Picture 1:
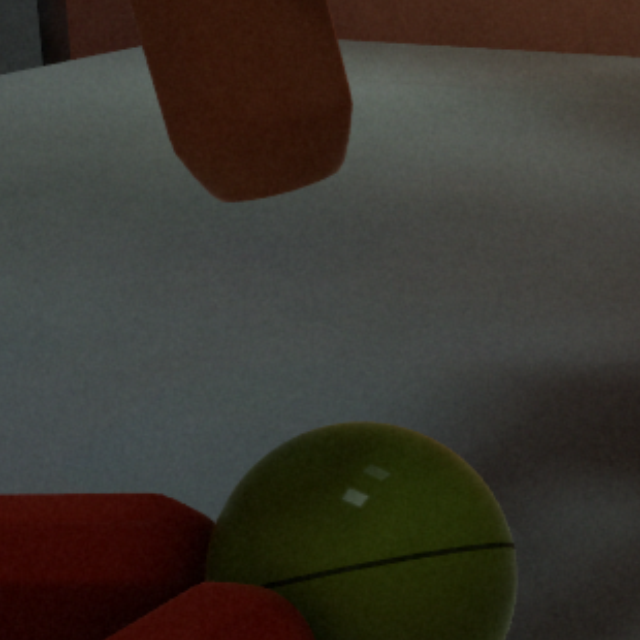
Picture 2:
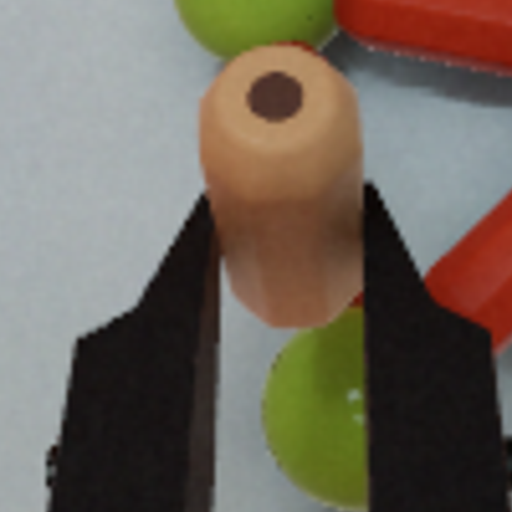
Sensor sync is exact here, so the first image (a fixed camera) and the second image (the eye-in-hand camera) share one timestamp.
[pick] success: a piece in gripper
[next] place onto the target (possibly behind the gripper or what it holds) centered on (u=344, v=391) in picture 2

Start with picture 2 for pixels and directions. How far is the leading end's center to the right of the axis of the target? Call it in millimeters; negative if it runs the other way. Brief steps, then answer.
Leading end at (306,350), target at (344,391)
Gap along the axis ≈ 3.1 mm
Pushed straight on, it lands at (310,354)
Its miss has a component of 33.9 px to the left
Scale that way ≈ 6.31 px/mm
Offset = 33.9 / 6.31 = 5.4 mm
=> -5.4

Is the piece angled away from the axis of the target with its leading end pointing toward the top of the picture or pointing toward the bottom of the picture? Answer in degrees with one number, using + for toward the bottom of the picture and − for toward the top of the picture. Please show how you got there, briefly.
Leading end at (306,350)
50 mm back along its center line: (288,210)
If it were straight, that would be at (214,265)
The difference has a component of 52.6 px toward the top of the picture
At about 7.93 px/mm, that's 52.6 / 7.93 = 6.6 mm
Its rear end leans asin(6.6 / 50) = 8° that way, so its leading end points toward the bottom of the picture
=> +8

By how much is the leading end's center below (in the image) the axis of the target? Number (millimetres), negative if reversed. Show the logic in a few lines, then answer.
Leading end at (306,350), target at (344,391)
Gap along the axis ≈ 3.1 mm
Pushed straight on, it lands at (310,354)
Its miss has a component of 39.3 px toward the top of the picture
Scale that way ≈ 6.29 px/mm
Offset = 39.3 / 6.29 = 6.2 mm
=> -6.2

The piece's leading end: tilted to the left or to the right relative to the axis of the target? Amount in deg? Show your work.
Leading end at (306,350)
50 mm back along its center line: (288,210)
If it were straight, that would be at (214,265)
The difference has a component of 71.7 px to the right
At about 8.04 px/mm, that's 71.7 / 8.04 = 8.9 mm
Its rear end leans asin(8.9 / 50) = 10° that way, so its leading end points to the left
=> Left, 10 degrees
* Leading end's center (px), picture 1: (348,433)
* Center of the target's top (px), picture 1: (357,432)
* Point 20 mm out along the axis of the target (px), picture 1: (352,252)
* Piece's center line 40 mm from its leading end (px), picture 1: (243,47)
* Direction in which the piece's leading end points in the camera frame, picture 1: [0.23, 0.93, 0.30]
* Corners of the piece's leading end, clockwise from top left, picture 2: (300,263), (400,343), (311,440), (211,356)
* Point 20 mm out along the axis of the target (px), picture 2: (317,366)
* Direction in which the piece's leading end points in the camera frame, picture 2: [0.08, 0.47, 0.88]
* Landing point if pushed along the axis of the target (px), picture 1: (349,461)

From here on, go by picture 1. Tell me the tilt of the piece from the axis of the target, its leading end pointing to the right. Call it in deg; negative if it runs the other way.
+13

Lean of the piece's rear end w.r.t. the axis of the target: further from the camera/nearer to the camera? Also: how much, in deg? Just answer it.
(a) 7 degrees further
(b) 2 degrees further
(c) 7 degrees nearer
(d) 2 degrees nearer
b

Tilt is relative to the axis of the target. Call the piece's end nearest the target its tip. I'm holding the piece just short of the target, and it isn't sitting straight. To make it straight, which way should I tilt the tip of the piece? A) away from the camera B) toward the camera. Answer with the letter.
A
